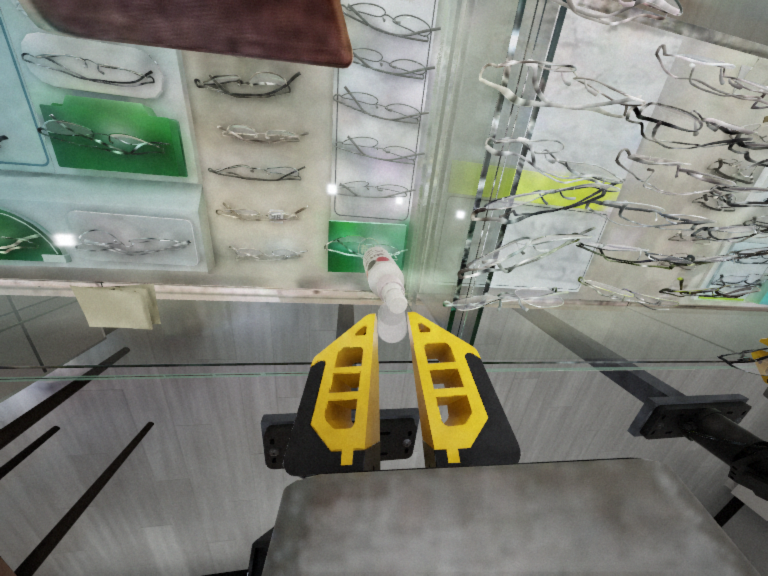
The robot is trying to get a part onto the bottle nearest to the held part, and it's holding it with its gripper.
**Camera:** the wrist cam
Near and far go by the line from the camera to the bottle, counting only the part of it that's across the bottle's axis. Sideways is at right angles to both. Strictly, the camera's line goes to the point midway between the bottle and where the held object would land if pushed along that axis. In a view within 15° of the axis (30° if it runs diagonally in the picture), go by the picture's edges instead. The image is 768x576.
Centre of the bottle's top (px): [398, 305]
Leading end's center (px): [391, 313]
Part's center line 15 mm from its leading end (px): [391, 322]
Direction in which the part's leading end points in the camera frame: [0.02, -0.25, 0.97]
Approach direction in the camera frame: [-0.14, -0.36, 0.92]
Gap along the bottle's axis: 5.7 mm
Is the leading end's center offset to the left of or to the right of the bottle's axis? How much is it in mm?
Left, 5.7 mm
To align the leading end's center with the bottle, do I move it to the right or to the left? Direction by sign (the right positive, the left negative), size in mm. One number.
5.7
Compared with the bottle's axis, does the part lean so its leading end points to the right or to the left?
Right
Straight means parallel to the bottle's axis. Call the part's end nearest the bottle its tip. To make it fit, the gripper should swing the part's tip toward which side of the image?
Left
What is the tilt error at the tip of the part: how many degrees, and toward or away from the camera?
10° away from the camera
